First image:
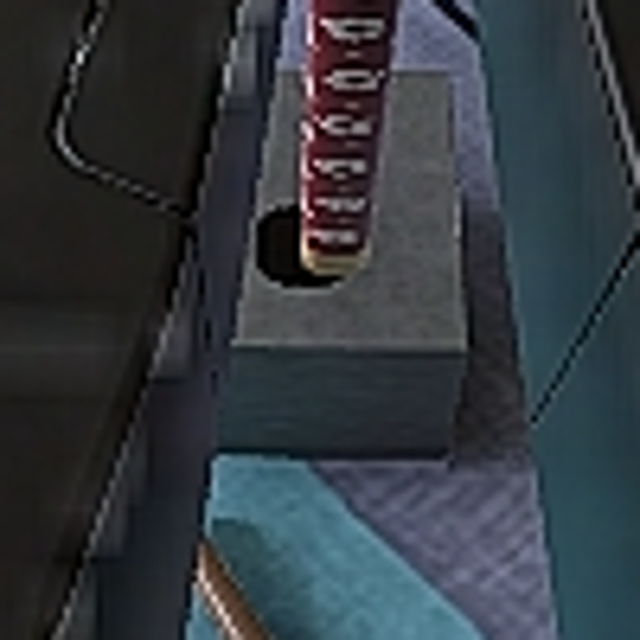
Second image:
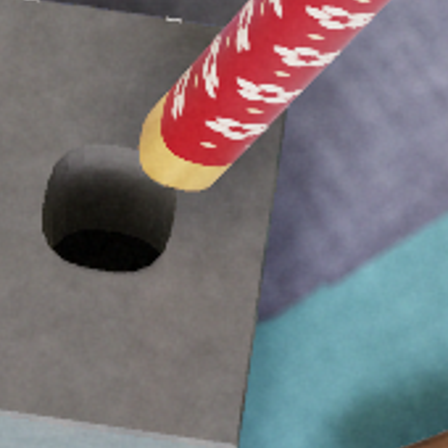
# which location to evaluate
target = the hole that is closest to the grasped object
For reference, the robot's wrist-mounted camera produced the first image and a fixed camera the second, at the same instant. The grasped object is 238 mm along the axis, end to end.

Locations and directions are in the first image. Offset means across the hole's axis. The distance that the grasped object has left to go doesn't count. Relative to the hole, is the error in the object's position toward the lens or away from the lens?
Toward the lens
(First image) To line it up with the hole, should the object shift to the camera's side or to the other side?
the other side
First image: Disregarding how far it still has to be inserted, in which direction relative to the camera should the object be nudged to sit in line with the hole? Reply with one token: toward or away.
away
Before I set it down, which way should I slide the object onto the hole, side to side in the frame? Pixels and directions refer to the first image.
Left
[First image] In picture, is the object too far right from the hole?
Yes
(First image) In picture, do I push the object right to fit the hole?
No
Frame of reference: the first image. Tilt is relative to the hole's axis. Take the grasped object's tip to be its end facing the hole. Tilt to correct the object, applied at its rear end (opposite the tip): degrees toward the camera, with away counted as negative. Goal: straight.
-12°
